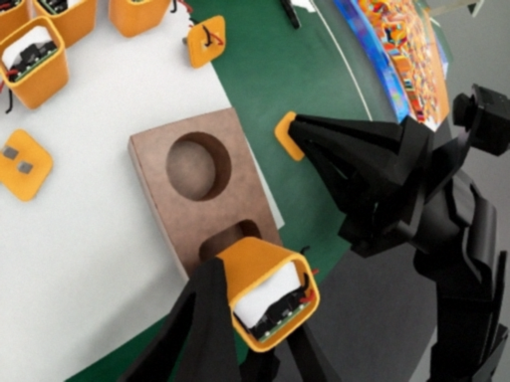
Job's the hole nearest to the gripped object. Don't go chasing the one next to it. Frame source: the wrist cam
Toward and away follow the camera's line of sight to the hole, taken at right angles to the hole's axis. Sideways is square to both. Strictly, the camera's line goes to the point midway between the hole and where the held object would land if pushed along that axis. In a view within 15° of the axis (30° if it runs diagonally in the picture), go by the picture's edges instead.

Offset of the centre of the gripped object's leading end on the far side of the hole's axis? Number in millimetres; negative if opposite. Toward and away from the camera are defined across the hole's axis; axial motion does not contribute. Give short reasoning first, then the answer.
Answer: Leading end at (237, 273), hole at (236, 258)
Gap along the axis ≈ 17.0 mm
Pushed straight in, it lands at (221, 265)
Its miss has a component of 10.9 px to the near side
Scale that way ≈ 1.63 px/mm
Offset = 10.9 / 1.63 = 6.7 mm
=> -6.7
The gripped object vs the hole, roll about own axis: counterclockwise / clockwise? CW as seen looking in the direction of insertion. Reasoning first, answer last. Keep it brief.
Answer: Across its leading end, its midline runs from (209, 293) to (263, 254)
Matched to the hole, that would run from (207, 290) to (264, 257)
So it's rolled about 7° counterclockwise
=> counterclockwise
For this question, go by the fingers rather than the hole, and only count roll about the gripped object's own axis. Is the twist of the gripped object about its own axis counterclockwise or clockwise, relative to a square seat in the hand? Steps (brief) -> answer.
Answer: Across its leading end, its midline runs from (209, 293) to (263, 254)
Square in the fingers, that would run from (220, 301) to (254, 244)
So it's rolled about 29° clockwise
=> clockwise
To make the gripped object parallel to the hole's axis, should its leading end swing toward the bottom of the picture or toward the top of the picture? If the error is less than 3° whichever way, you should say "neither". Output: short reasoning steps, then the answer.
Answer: Leading end at (237, 273)
30 mm back along its center line: (273, 302)
If it were straight, that would be at (278, 293)
The difference has a component of 9.8 px toward the bottom of the picture
At about 2.7 px/mm, that's 9.8 / 2.7 = 3.6 mm
Its tail end leans asin(3.6 / 30) = 7° that way, so its leading end points toward the top of the picture
=> down
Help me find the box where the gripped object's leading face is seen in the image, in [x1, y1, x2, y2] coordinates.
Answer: [199, 236, 270, 308]
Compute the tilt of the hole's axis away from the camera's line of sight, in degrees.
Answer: 32
